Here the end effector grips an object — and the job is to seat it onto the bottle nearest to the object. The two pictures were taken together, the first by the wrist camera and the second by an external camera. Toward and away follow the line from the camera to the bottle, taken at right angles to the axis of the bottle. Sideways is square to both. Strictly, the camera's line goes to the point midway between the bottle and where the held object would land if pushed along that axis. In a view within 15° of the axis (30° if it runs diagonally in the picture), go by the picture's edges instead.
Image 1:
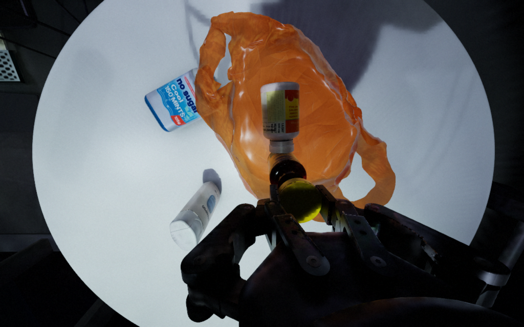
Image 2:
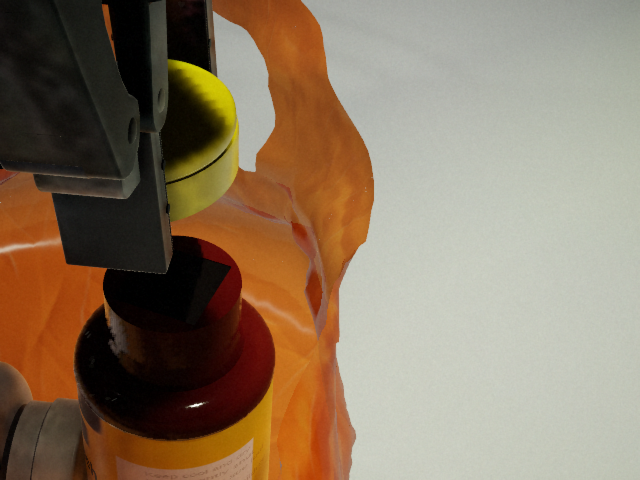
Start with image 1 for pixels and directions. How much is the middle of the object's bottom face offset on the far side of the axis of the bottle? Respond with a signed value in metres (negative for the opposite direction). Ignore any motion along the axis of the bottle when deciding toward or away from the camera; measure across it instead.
-0.0048
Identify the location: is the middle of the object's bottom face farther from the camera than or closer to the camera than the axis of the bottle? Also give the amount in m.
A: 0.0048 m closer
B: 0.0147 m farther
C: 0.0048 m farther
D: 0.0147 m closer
A
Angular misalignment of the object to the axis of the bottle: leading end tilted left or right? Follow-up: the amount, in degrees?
left, 1 degree
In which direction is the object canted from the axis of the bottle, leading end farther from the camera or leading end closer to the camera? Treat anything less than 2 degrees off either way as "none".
farther
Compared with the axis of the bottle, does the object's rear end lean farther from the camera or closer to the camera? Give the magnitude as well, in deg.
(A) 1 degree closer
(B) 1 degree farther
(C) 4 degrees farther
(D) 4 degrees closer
D
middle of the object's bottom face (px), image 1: (296, 197)
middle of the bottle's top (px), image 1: (291, 185)
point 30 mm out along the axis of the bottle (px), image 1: (296, 198)
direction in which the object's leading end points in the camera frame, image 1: [0.00, -0.24, 0.97]
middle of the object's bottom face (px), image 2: (146, 164)
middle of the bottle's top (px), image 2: (172, 282)
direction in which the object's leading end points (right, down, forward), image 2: [0.01, 0.74, 0.68]
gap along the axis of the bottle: 0.0360 m
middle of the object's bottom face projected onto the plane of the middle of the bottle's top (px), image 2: (152, 282)
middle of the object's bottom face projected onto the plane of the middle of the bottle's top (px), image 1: (290, 182)
